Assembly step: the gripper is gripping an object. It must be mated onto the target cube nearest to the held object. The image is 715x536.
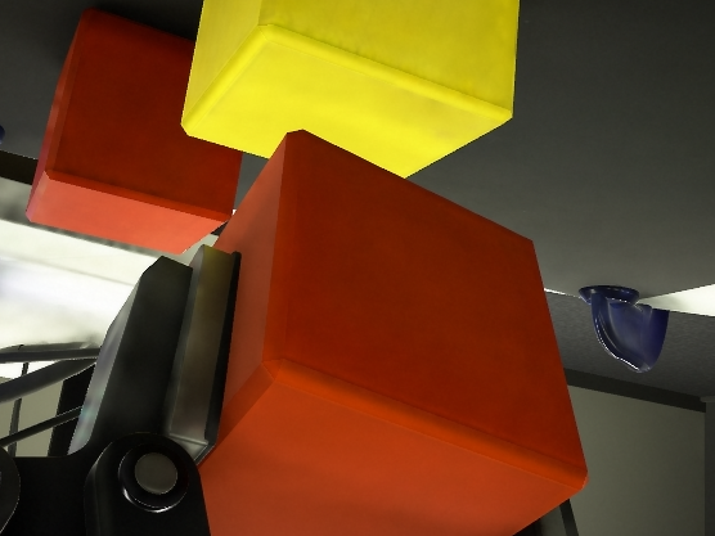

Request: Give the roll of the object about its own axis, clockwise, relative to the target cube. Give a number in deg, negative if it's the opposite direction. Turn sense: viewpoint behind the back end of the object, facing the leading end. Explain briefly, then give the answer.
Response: Across its leading end, its midline runs from (228, 219) to (456, 316)
Matched to the target cube, that would run from (226, 222) to (458, 314)
So it's rolled about 2° clockwise
So: 2
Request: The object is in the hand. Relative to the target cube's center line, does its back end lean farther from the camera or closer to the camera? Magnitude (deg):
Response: Closer, 31°
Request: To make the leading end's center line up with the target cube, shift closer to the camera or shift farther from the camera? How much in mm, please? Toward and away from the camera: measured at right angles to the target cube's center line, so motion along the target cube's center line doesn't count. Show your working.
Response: Leading end at (348, 271), target cube at (335, 130)
Gap along the axis ≈ 27.1 mm
Pushed straight on, it lands at (364, 137)
Its miss has a component of 4.2 px farther from the camera
Scale that way ≈ 2.12 px/mm
Offset = 4.2 / 2.12 = 2.0 mm
So: Closer, 2.0 mm
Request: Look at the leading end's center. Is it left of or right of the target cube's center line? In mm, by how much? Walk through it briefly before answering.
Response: Leading end at (348, 271), target cube at (335, 130)
Gap along the axis ≈ 27.1 mm
Pushed straight on, it lands at (364, 137)
Its miss has a component of 29.8 px right
Scale that way ≈ 5.14 px/mm
Offset = 29.8 / 5.14 = 5.8 mm
So: Right, 5.8 mm
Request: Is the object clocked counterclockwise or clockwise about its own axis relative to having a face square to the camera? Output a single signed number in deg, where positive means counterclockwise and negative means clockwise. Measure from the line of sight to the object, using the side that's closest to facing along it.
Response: -30
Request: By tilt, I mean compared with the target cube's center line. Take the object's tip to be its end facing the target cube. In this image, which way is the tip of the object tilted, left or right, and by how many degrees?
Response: Left, 4 degrees
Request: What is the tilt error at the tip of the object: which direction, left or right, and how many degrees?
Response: Left, 4°
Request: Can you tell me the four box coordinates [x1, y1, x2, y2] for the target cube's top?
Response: [179, 34, 514, 193]
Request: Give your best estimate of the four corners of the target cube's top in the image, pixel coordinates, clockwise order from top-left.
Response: (263, 34), (514, 124), (383, 193), (179, 135)
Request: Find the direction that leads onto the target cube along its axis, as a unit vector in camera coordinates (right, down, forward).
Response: [0.11, -0.95, 0.28]
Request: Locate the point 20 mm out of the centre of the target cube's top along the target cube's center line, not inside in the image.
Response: (322, 227)
